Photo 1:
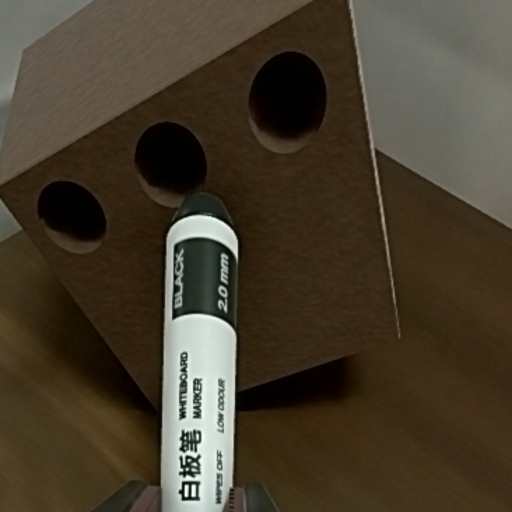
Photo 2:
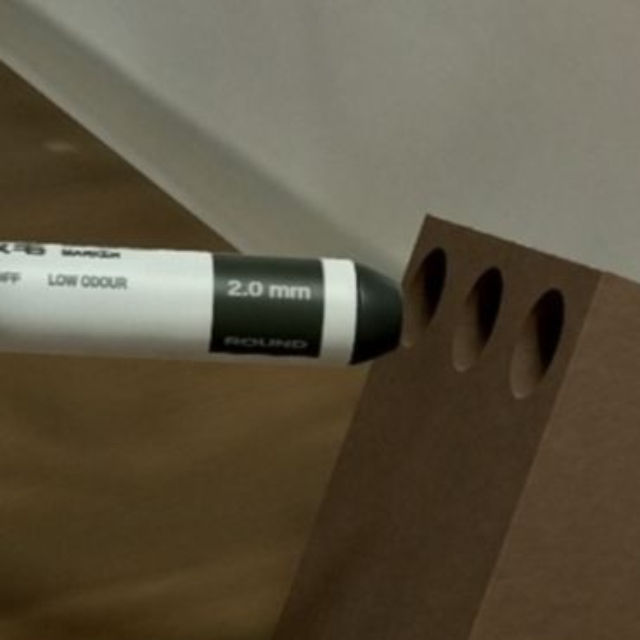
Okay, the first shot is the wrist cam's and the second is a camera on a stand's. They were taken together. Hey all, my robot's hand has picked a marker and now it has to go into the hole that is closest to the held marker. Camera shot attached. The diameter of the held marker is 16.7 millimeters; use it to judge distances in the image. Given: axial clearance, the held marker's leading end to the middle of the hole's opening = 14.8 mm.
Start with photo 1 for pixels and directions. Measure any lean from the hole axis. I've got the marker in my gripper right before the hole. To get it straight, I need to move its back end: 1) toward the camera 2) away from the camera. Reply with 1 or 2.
1

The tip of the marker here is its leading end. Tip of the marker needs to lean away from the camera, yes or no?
Yes

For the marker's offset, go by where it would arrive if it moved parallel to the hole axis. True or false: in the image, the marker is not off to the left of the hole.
True

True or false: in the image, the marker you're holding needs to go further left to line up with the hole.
True

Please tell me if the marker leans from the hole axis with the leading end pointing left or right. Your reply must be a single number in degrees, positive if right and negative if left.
-1
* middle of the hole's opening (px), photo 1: [170, 167]
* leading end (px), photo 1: [203, 210]
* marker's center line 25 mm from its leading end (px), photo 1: [200, 316]
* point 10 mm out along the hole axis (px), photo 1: [169, 194]
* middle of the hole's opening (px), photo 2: [477, 318]
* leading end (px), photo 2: [399, 316]
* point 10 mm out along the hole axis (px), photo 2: [420, 298]
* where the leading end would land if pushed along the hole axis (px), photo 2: [483, 346]
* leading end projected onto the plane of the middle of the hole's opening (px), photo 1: [204, 169]

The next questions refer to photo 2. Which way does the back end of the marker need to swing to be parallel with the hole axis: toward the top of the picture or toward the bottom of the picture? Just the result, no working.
up

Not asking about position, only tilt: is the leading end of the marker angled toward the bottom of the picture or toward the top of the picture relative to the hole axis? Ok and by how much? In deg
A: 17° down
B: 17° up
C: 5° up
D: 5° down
B
